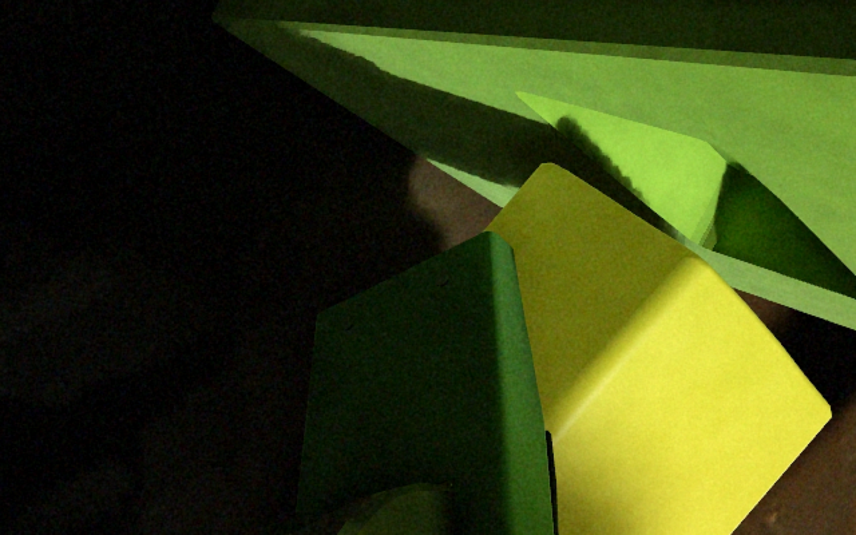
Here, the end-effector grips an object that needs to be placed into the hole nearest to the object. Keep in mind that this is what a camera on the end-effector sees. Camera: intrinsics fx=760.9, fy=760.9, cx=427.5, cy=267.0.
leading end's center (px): (697, 286)
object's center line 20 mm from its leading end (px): (574, 434)
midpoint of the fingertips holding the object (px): (522, 358)
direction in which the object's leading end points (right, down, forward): [0.63, -0.78, -0.04]
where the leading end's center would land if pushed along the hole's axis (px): (726, 229)
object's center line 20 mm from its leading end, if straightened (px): (608, 458)

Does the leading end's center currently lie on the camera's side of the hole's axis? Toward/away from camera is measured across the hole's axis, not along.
no

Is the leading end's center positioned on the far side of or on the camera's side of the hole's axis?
far side

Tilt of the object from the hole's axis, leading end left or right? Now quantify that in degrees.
right, 12 degrees

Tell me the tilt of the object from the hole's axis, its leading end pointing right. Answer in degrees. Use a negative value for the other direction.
12
